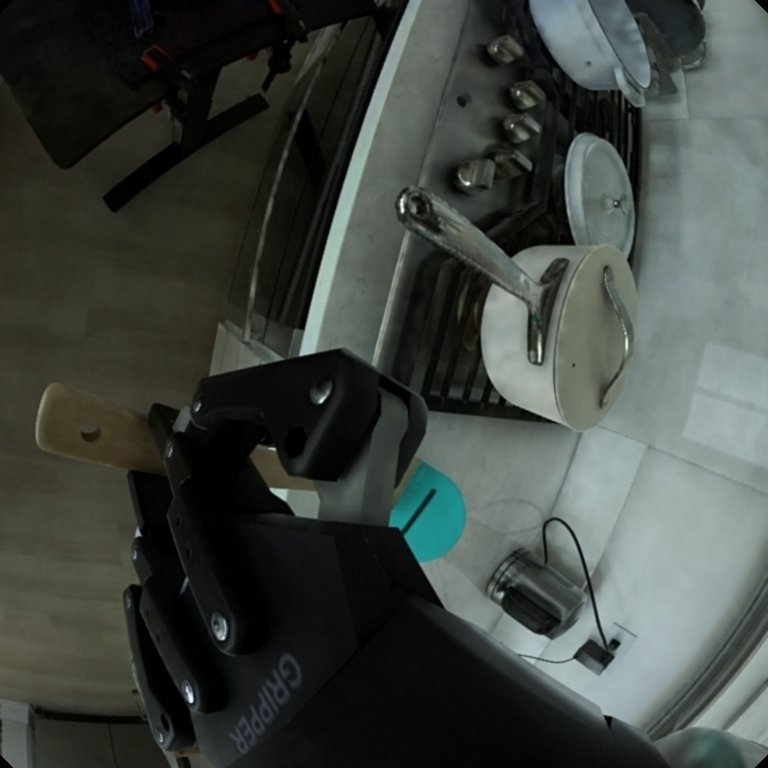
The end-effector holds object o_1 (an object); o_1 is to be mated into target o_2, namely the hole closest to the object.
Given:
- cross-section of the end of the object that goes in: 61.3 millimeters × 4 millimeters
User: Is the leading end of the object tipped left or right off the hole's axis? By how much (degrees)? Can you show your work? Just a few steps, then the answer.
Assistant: Leading end at [406, 485]
50 mm back along its center line: [381, 483]
If it were straight, that would be at [396, 484]
The difference has a component of 15.2 px left
At about 1.2 px/mm, that's 15.2 / 1.2 = 12.7 mm
Its tail end leans asin(12.7 / 50) = 15° that way, so its leading end points right
Final answer: right, 15°

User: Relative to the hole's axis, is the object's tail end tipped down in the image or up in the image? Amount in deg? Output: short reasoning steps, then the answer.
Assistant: Leading end at [406, 485]
50 mm back along its center line: [381, 483]
If it were straight, that would be at [396, 484]
The difference has a component of 1.2 px up in the image
At about 1.21 px/mm, that's 1.2 / 1.21 = 1.0 mm
Its tail end leans asin(1.0 / 50) = 1° that way, so its leading end points down in the image
Final answer: up, 1°

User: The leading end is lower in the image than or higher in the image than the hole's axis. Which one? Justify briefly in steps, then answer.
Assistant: Leading end at [406, 485], hole at [415, 515]
Gap along the axis ≈ 12.9 mm
Pushed straight in, it lands at [408, 485]
Its miss has a component of 29.2 px up in the image
Scale that way ≈ 1.01 px/mm
Offset = 29.2 / 1.01 = 28.9 mm
Final answer: higher

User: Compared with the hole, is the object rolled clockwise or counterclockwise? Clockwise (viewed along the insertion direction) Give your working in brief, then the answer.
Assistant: Across its leading end, its midline runs from [392, 509] to [420, 461]
Matched to the hole, that would run from [390, 508] to [421, 462]
So it's rolled about 4° counterclockwise
Final answer: counterclockwise

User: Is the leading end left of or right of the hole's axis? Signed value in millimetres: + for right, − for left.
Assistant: -7.1

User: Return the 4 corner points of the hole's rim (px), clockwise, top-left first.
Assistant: [432, 487], [436, 490], [399, 541], [394, 538]

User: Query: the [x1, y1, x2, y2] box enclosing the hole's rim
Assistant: [394, 487, 436, 541]

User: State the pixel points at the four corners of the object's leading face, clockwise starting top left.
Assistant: [419, 460], [421, 461], [393, 510], [391, 508]

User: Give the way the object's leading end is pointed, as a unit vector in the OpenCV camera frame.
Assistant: [0.46, 0.28, 0.84]

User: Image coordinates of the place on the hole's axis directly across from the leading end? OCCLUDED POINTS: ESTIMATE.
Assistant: [414, 515]
